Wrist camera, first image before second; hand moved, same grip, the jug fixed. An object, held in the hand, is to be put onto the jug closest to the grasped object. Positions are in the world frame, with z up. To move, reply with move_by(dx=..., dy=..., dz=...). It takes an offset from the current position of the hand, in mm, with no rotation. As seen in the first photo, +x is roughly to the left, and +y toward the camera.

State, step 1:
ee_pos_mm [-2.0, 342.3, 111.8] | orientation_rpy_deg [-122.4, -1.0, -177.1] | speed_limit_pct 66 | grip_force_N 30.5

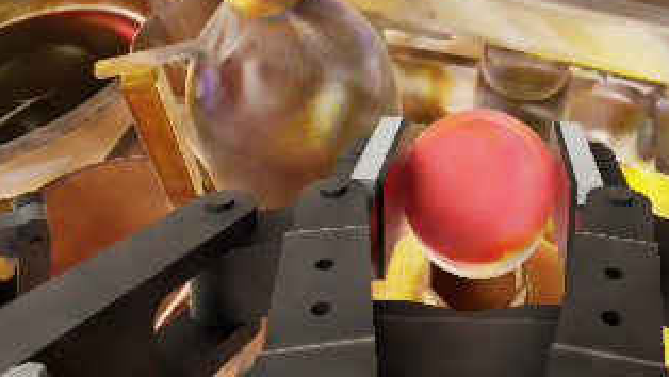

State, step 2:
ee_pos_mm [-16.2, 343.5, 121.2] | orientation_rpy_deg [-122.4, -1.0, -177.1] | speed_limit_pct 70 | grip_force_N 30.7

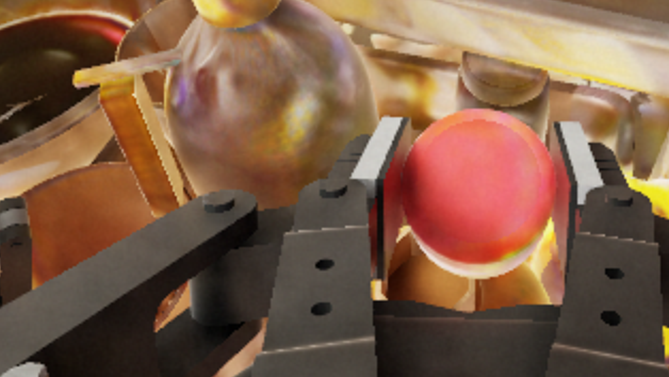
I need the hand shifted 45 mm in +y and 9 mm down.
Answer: move_by(dx=0.0, dy=45.0, dz=-9.0)
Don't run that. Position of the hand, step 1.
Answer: [-2.0, 342.3, 111.8]
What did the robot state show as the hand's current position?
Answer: [-16.2, 343.5, 121.2]
